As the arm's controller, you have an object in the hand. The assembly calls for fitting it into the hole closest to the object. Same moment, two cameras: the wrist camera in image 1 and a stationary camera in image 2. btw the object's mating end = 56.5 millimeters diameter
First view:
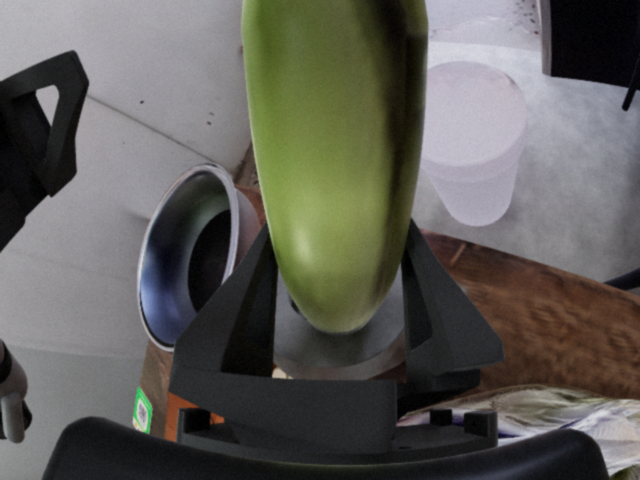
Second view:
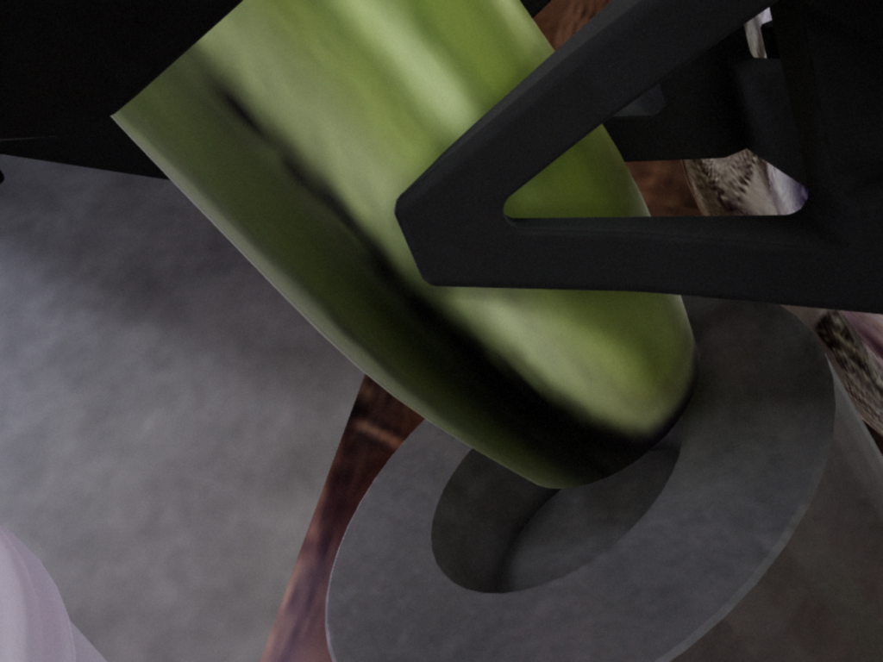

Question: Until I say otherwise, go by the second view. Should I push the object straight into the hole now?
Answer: No. Tilt the object's back end 3° to the right, pivoting on its leading end. Move the object 17 mm to the left and 4 mm toward the viewer. Then slide it straight in.
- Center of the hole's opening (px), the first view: (329,286)
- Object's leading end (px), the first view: (338,305)
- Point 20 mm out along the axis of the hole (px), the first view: (329,268)
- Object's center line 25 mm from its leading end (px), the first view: (338,281)
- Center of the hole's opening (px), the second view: (550,473)
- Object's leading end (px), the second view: (605,406)
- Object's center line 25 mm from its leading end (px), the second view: (536,321)
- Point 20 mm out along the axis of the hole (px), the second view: (497,405)
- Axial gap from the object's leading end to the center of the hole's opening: 3 mm
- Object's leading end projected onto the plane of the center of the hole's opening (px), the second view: (612,415)
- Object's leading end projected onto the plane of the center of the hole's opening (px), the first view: (338,307)
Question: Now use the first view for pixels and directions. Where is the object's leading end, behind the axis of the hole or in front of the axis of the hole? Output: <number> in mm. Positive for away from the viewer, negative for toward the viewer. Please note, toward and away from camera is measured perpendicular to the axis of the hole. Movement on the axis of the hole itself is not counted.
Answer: -17
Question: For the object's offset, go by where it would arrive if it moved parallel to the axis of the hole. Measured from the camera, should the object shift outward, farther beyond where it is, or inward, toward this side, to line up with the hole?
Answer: Outward
